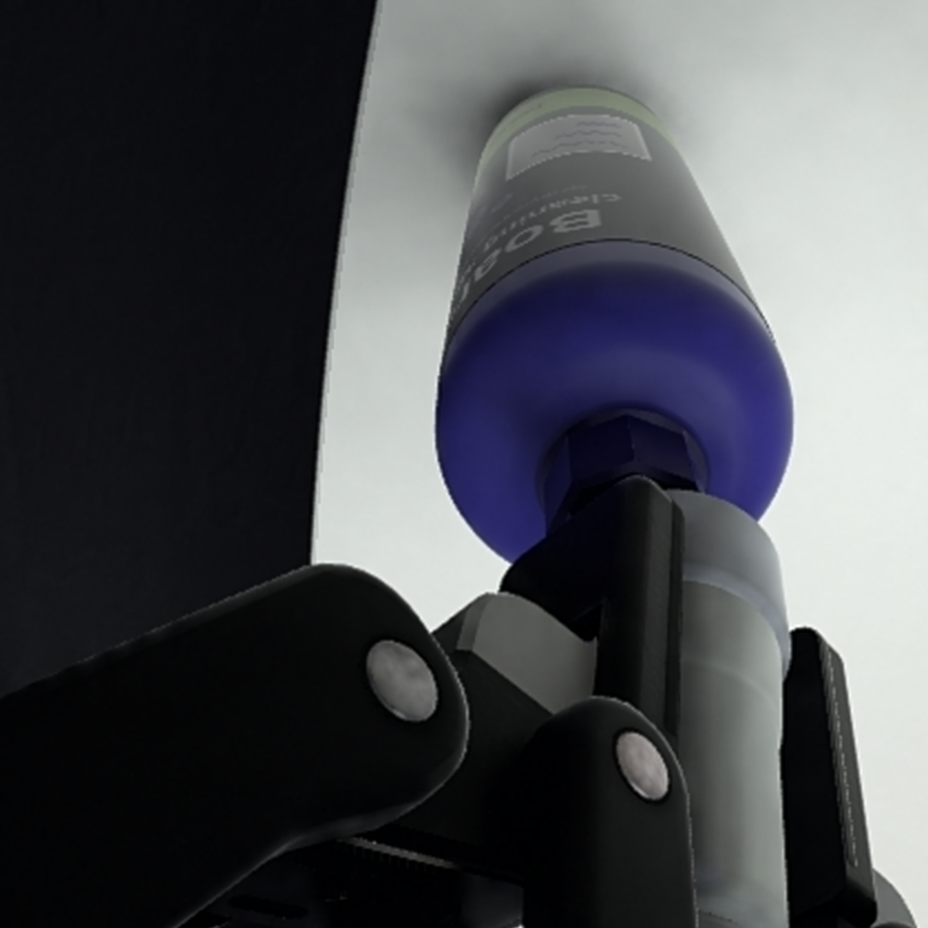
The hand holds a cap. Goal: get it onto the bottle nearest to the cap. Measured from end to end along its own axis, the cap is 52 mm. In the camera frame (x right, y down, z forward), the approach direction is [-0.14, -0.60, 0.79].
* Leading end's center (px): [673, 578]
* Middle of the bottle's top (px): [631, 532]
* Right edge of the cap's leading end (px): [780, 567]
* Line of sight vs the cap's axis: 37°
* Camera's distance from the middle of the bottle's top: 12.2 cm
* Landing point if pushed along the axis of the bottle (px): [670, 558]
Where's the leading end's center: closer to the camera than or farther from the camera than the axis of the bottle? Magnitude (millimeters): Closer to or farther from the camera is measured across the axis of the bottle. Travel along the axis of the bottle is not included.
5 mm farther
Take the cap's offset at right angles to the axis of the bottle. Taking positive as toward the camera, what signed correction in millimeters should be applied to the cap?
+5 mm
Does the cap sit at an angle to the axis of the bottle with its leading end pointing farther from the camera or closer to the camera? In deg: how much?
1° farther
